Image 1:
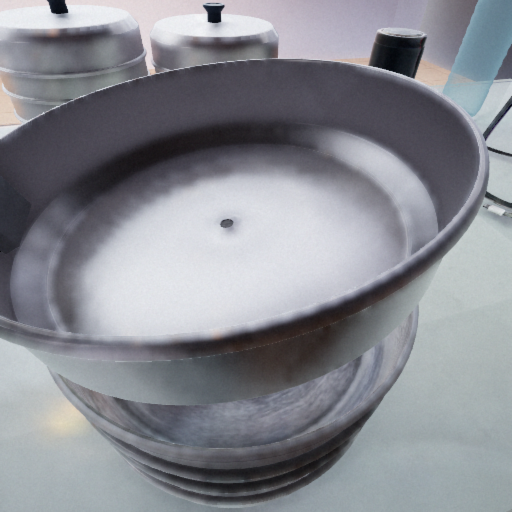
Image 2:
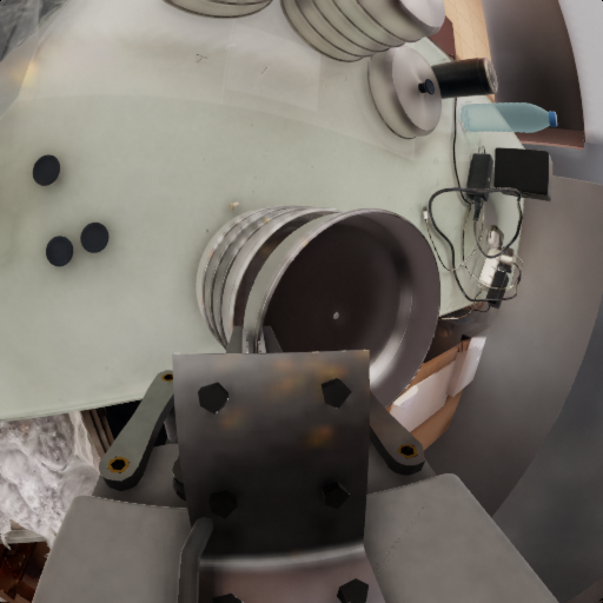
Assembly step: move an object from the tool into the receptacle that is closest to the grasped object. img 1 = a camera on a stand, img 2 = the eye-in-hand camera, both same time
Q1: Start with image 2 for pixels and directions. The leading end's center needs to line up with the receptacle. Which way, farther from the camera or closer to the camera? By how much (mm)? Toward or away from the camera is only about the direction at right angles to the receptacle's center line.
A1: 2 mm farther
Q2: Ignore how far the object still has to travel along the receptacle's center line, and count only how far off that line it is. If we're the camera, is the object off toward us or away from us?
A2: toward us
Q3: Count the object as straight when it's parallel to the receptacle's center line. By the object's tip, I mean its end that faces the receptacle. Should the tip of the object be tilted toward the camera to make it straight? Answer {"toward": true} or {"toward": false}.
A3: {"toward": true}
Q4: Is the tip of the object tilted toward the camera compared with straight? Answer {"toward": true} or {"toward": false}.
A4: {"toward": false}
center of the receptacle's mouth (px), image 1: (233, 258)
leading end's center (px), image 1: (227, 226)
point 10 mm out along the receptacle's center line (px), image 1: (233, 241)
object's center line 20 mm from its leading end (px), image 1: (218, 183)
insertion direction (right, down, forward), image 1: [-0.02, 0.72, 0.69]
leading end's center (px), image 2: (335, 315)
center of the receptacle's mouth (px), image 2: (321, 307)
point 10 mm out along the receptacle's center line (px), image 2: (330, 311)
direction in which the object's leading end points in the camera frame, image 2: [-0.49, -0.26, 0.84]
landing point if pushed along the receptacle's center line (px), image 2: (319, 308)
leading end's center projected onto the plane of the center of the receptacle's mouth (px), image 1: (228, 259)
